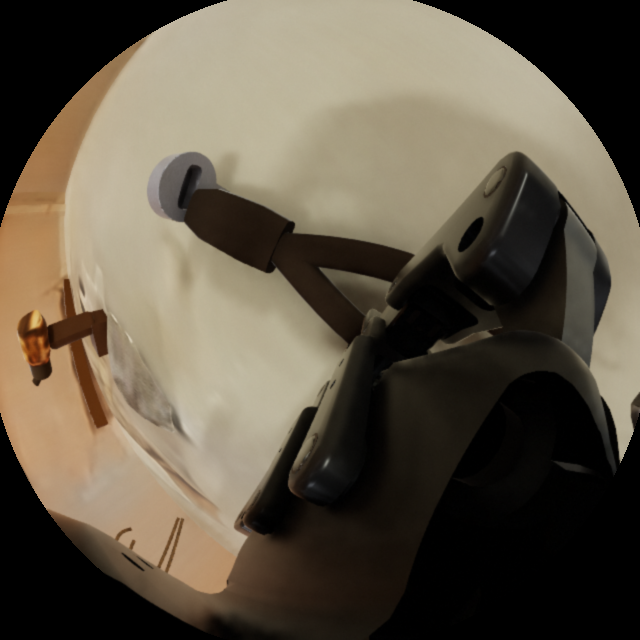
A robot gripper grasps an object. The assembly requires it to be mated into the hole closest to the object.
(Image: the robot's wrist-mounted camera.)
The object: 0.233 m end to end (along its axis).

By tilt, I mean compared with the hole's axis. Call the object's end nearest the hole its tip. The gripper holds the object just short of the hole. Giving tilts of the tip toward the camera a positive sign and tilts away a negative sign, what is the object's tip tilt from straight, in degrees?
+3.9°

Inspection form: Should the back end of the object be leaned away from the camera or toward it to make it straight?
The back end should be leaned 3.9° toward the camera.

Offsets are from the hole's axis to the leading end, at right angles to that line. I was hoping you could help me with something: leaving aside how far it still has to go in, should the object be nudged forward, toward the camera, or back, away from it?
forward

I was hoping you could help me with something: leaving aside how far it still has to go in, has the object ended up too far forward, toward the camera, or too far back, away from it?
back

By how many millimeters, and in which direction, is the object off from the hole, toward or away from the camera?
5.6 mm away from the camera

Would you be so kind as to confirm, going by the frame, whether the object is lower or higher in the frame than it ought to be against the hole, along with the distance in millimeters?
Lower, 14.6 mm

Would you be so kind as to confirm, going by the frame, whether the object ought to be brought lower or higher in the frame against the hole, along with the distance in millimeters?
Higher, 14.6 mm

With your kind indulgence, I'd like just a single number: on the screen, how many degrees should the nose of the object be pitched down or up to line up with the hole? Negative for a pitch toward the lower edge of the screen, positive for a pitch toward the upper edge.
-7.0°

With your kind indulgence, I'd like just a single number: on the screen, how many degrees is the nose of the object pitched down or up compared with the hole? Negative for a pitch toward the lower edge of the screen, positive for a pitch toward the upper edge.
+7.0°

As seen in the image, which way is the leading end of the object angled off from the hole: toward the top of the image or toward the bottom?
top
